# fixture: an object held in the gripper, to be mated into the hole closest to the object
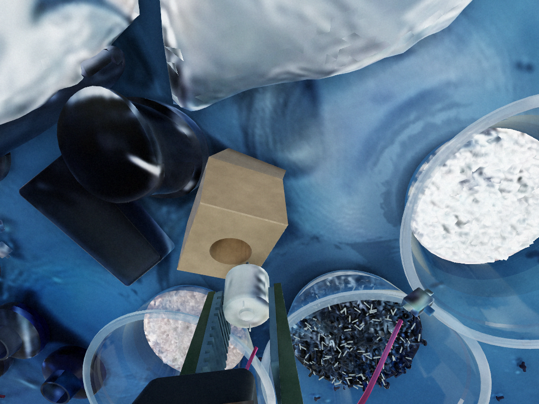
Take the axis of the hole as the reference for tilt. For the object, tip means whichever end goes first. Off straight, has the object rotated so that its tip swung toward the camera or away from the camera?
Away from the camera
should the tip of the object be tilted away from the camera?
no
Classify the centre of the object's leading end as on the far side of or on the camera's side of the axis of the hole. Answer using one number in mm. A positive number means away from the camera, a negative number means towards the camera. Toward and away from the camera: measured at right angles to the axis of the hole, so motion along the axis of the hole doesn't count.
1.4
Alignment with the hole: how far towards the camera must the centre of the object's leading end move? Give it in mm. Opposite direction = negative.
1.4
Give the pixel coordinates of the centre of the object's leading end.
[247, 262]
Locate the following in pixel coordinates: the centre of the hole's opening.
[230, 251]
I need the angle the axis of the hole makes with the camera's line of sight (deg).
51.8 deg
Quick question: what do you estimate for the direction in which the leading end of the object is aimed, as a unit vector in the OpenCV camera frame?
[-0.05, -0.51, 0.86]
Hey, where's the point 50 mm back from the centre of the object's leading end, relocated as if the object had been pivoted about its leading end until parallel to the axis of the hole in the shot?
[246, 351]
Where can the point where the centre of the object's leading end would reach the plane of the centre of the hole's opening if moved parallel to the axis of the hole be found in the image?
[247, 253]
